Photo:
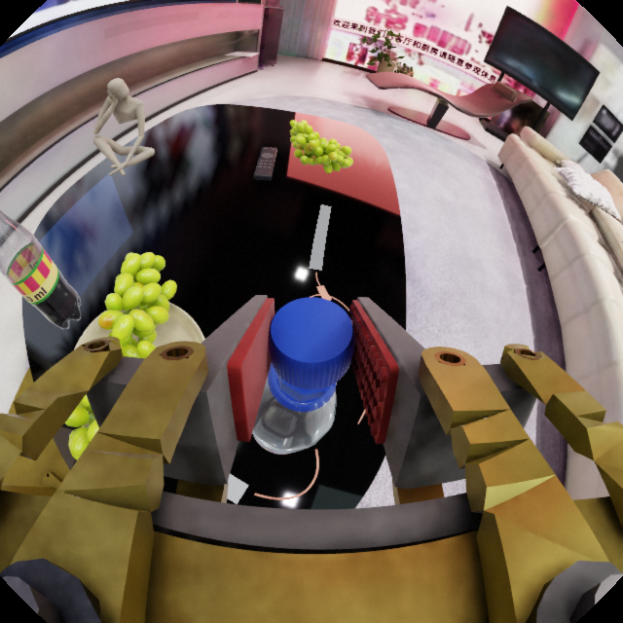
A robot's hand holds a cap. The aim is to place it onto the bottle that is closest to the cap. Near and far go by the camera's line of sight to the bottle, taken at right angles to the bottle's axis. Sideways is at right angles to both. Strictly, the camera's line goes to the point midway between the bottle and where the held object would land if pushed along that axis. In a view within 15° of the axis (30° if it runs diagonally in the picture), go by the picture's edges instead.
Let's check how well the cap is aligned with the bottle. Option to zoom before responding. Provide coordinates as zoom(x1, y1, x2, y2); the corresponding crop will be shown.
zoom(240, 280, 380, 420)
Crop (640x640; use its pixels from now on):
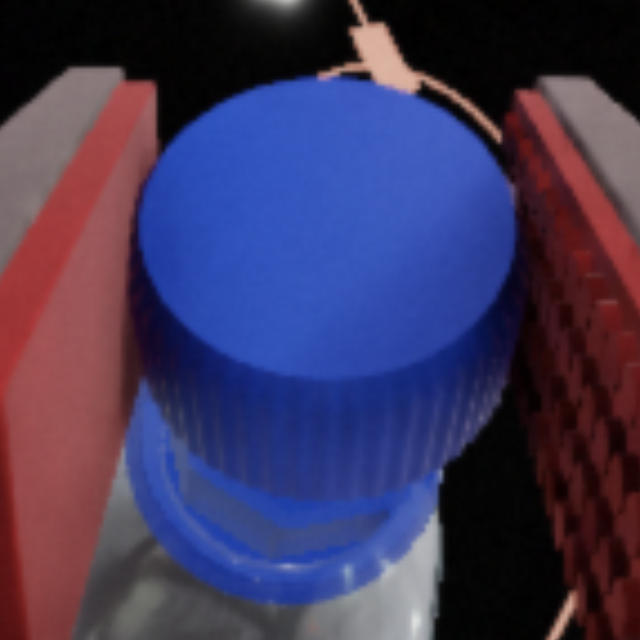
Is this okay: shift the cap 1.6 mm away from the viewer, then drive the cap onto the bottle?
No. That move goes the wrong way. Swing the cap's rear end 11 degrees to the right and 7 degrees toward the viewer, pivoting on its bottom. Move the cap 1.6 mm toward the viewer. Then push it straight on.
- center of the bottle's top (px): (309, 393)
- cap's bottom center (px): (325, 333)
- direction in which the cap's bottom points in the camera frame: [-0.01, 0.65, 0.76]
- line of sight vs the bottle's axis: 21 degrees
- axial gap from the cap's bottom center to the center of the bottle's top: 10.0 mm
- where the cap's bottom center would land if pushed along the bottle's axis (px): (308, 374)
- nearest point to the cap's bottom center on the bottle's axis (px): (327, 354)
